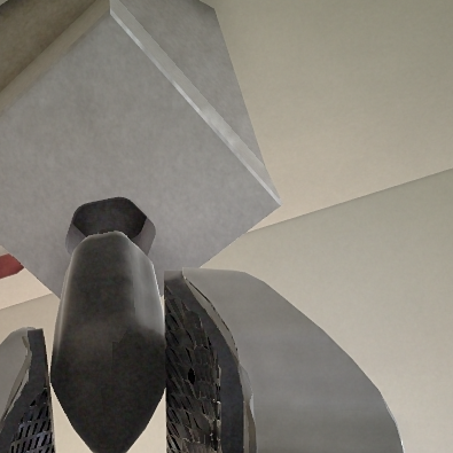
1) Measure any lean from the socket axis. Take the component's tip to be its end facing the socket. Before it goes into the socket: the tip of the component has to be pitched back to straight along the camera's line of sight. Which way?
Away from the lens

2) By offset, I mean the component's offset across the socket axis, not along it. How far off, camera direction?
3.0 mm too close to the camera.

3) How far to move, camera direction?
3.0 mm away from the camera.

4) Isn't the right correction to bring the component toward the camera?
No
